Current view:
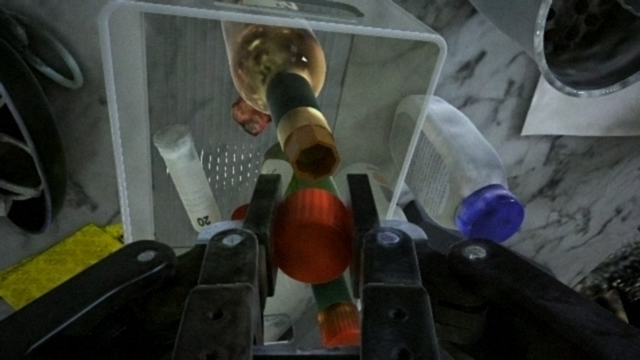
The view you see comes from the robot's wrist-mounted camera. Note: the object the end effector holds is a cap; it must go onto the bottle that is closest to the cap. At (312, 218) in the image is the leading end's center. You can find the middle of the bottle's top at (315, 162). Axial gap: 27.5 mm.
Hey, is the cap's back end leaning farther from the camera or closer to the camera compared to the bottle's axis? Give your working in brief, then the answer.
Leading end at (312, 218)
20 mm back along its center line: (313, 256)
If it were straight, that would be at (327, 264)
The difference has a component of 10.6 px closer to the camera
At about 2.36 px/mm, that's 10.6 / 2.36 = 4.5 mm
Its back end leans asin(4.5 / 20) = 13° that way, so its leading end points farther from the camera
Final answer: closer
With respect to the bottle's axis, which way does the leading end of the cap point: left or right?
right
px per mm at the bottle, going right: 2.7
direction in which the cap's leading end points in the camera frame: [-0.02, -0.45, 0.89]
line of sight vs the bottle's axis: 37°
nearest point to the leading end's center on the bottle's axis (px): (334, 210)
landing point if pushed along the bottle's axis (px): (296, 170)
